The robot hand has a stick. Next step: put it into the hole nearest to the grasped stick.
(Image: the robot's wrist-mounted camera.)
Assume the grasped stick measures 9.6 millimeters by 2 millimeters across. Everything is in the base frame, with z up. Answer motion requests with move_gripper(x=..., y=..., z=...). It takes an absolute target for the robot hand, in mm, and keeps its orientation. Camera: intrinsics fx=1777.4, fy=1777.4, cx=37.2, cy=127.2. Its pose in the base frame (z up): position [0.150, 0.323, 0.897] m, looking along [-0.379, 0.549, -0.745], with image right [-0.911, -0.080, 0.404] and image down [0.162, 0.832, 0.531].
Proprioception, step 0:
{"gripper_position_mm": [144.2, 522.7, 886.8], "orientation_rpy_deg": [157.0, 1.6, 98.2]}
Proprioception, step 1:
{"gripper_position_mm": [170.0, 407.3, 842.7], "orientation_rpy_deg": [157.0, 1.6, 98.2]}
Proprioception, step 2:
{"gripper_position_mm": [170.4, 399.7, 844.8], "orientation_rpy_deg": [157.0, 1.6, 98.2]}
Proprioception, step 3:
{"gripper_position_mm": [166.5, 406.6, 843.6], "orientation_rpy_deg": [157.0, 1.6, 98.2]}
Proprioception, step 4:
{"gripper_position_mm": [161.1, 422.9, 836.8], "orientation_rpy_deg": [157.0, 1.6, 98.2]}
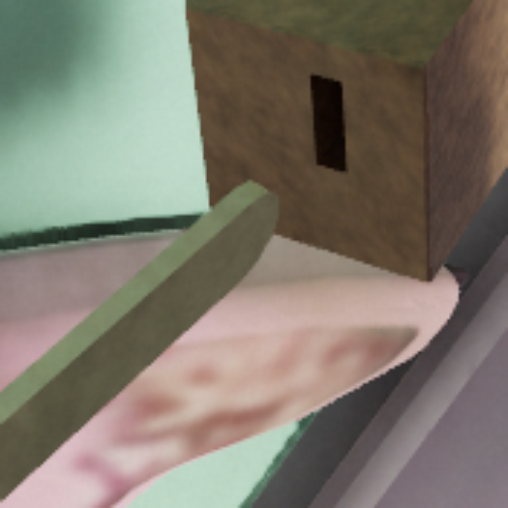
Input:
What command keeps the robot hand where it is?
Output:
move_gripper(x=161.1, y=422.9, z=836.8)
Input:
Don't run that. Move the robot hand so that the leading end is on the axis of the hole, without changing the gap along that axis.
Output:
move_gripper(x=161.4, y=424.9, z=835.5)
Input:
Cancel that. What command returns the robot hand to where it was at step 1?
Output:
move_gripper(x=170.0, y=407.3, z=842.7)
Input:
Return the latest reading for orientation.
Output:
[157.0, 1.6, 98.2]
